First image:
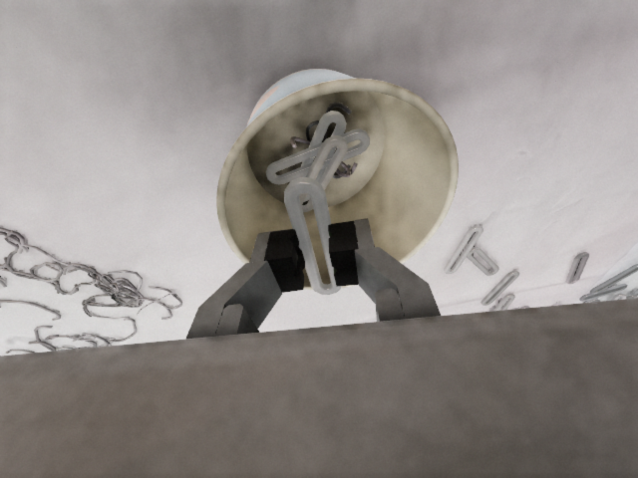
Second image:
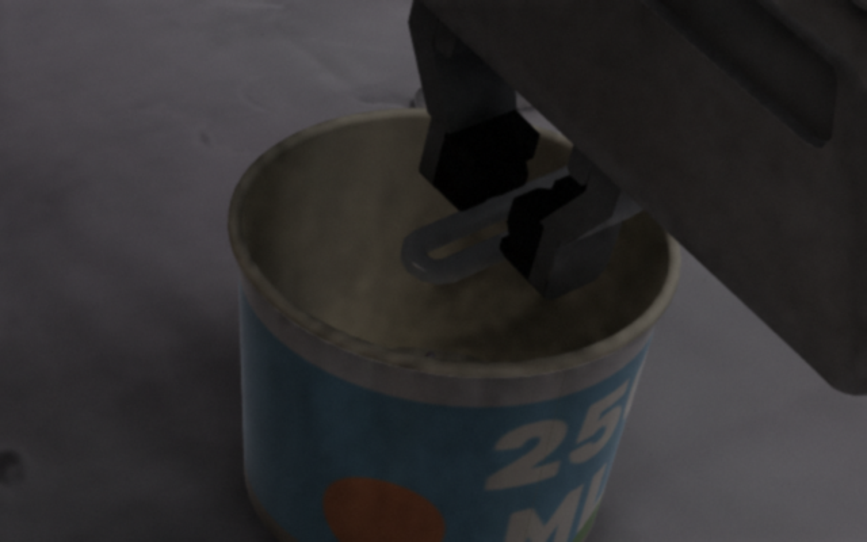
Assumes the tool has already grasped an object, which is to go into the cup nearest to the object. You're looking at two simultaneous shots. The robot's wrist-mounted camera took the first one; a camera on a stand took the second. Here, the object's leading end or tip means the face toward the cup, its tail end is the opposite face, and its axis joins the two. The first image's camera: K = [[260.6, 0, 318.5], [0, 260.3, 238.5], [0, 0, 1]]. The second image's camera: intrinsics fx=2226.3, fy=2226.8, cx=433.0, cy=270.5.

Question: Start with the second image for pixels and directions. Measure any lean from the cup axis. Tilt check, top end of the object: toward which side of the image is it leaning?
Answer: Right
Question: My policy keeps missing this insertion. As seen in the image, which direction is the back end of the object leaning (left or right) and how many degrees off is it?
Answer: Right, 5 degrees
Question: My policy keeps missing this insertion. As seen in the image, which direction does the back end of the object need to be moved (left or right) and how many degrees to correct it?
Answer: Left, 5 degrees
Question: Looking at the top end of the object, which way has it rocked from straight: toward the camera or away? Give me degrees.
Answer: Toward the camera, 8°
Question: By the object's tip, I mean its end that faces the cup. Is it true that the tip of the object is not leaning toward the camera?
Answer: Yes
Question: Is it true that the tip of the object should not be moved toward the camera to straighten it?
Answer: No
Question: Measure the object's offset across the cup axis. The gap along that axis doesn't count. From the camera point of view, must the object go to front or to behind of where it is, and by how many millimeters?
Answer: To behind, 4.8 mm
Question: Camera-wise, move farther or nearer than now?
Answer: Farther
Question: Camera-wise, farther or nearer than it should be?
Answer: Nearer
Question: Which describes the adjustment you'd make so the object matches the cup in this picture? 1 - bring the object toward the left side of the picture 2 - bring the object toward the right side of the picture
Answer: 1
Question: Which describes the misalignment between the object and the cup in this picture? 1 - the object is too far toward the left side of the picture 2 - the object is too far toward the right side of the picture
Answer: 2
